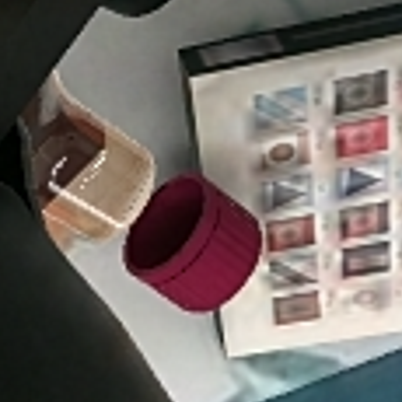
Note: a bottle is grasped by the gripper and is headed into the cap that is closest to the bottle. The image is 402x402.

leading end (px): (115, 192)
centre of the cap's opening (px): (165, 224)
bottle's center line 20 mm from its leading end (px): (52, 155)
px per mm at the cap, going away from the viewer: 2.0
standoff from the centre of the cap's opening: 20.4 mm
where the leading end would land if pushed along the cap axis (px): (178, 236)

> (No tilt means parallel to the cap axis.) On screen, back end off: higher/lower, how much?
Lower, 4°

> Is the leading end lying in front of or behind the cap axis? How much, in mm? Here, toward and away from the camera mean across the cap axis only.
in front, 8.7 mm

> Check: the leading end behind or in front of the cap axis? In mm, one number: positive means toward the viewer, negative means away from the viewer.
8.7

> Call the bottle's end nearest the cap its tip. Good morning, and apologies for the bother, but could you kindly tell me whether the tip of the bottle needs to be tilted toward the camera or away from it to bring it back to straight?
Toward
